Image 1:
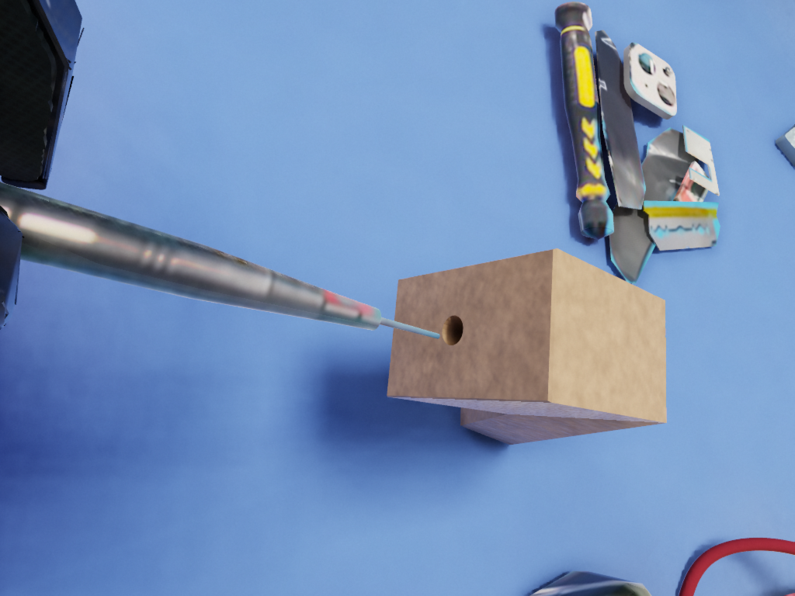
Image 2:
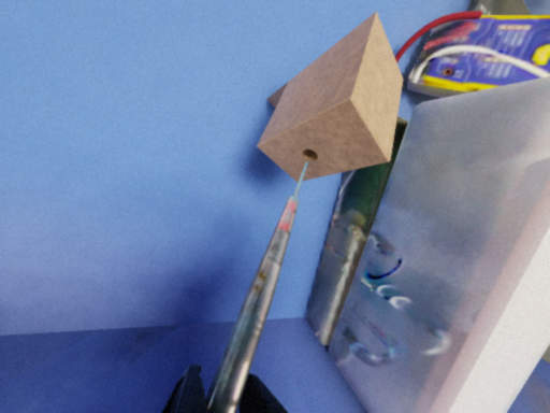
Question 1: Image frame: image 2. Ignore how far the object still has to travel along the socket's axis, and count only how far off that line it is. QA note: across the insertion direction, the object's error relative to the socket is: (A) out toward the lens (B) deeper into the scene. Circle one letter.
B
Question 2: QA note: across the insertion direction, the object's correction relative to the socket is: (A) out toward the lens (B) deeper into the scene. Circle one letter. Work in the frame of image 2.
A
